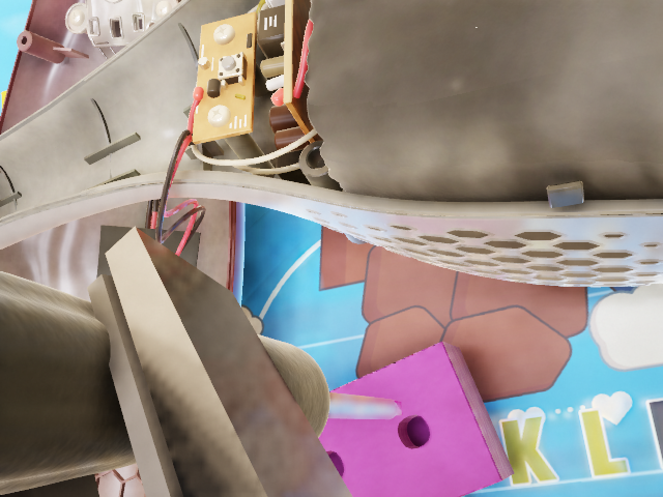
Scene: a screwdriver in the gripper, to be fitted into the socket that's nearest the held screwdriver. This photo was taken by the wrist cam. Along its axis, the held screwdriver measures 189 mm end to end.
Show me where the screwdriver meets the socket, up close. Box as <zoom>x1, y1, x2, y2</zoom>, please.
<zoom>340, 320, 480, 460</zoom>
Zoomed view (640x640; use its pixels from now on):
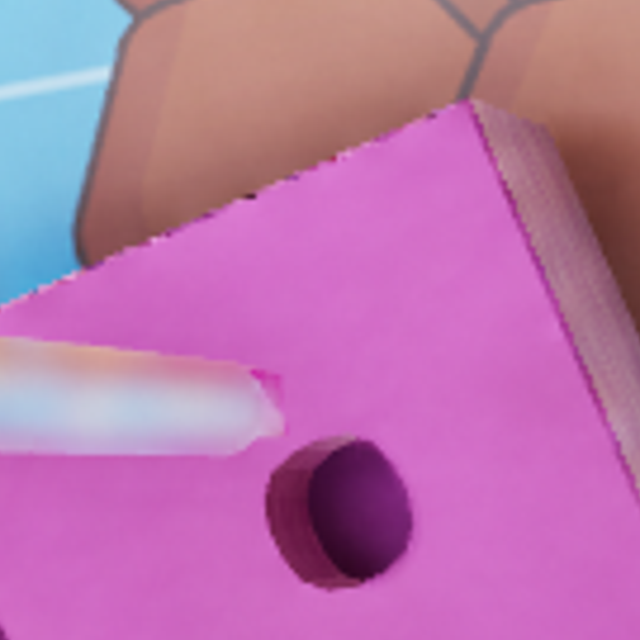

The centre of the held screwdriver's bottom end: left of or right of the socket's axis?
right

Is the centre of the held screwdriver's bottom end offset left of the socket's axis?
no

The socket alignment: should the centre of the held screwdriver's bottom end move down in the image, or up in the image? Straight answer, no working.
down

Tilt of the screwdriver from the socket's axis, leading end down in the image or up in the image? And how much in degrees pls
down, 1 degree

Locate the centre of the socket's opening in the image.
(338, 512)

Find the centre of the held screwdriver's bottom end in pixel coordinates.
(274, 411)

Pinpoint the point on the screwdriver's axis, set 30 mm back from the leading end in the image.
(106, 400)

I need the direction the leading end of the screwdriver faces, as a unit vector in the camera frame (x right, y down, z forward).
[0.34, 0.21, 0.92]

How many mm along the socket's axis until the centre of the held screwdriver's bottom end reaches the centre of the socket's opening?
Hard to tell from nearly end-on: probably 13 to 36 mm. A look from the side would help.
